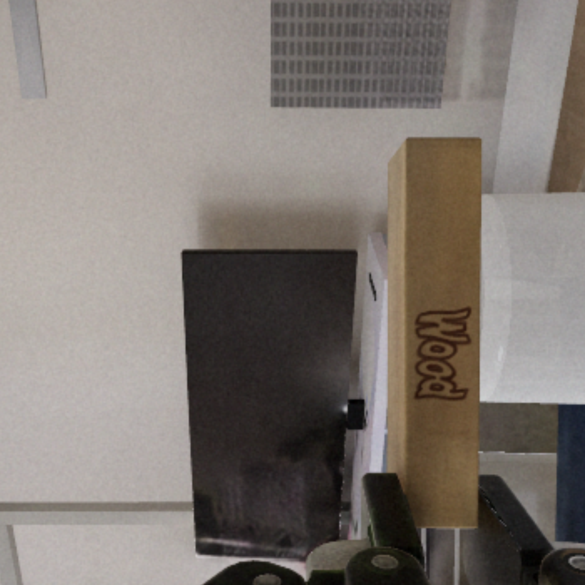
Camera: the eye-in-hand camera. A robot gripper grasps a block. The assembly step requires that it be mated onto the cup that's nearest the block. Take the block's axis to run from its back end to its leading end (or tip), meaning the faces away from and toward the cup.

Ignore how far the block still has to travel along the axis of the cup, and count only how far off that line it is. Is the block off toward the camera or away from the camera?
toward the camera

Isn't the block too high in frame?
No

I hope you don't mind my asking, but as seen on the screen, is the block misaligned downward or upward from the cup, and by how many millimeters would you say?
Downward, 7.4 mm

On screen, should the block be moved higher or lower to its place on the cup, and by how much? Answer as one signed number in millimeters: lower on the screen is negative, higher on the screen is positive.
+7.4 mm
